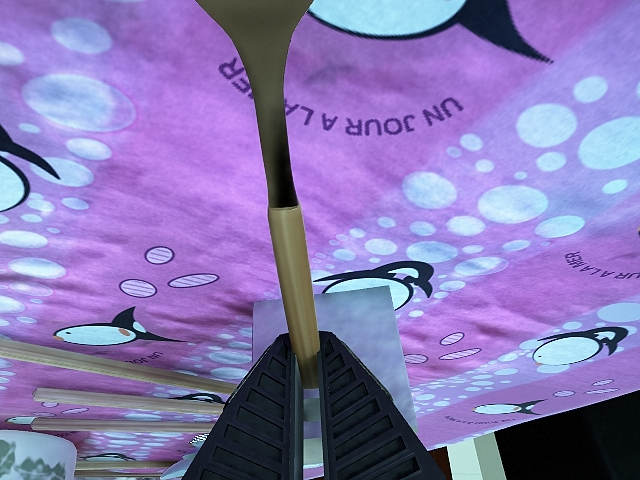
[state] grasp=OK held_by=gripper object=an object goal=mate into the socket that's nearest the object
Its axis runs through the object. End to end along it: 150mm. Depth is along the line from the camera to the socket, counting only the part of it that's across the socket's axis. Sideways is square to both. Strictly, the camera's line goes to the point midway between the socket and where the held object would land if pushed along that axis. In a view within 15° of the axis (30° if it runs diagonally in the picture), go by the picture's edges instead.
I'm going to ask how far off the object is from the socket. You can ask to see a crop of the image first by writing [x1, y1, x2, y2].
[280, 350, 390, 460]
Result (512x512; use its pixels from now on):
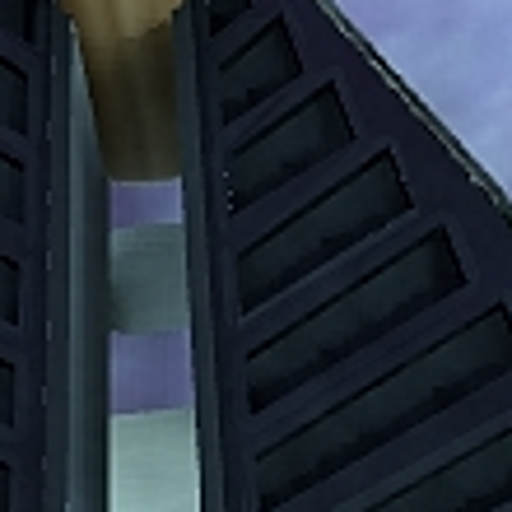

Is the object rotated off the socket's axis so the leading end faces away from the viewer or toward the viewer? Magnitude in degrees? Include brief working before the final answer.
If it were straight, the object would be seen about 20° from end-on
It's seen about 22° from end-on
Its tail end leans 22 - 20 = 2° away from the viewer, so its leading end points toward the viewer
Final answer: 2° toward

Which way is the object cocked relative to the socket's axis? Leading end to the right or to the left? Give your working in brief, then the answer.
Leading end at [149, 158]
10 mm back along its center line: [139, 94]
If it were straight, that would be at [125, 105]
The difference has a component of 17.4 px to the right
At about 16.4 px/mm, that's 17.4 / 16.4 = 1.1 mm
Its tail end leans asin(1.1 / 10) = 6° that way, so its leading end points to the left
Final answer: Left
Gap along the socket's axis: 25.6 mm
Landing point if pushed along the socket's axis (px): [199, 269]
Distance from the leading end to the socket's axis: 3.8 mm
